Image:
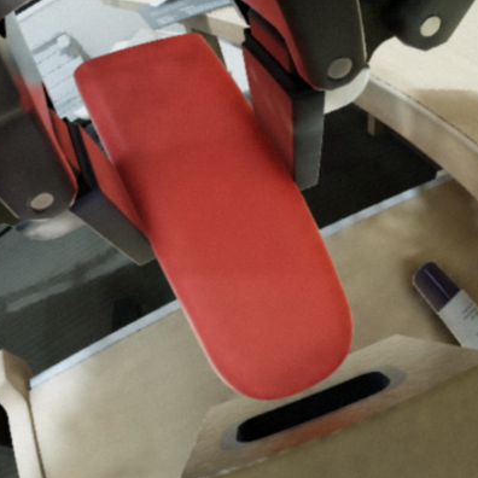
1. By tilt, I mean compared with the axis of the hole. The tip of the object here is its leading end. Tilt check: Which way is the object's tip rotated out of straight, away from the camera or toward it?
The tip is rotated 3° toward the camera.

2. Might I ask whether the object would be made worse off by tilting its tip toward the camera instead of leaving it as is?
Yes

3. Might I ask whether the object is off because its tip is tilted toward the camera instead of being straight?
Yes

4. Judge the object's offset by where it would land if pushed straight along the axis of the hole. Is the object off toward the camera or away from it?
away

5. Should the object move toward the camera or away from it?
toward

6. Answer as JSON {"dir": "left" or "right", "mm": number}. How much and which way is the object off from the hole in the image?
{"dir": "left", "mm": 0.8}

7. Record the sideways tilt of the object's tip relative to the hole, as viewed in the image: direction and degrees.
Right, 3°

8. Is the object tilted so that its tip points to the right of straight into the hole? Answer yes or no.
yes

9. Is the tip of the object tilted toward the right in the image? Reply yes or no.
yes
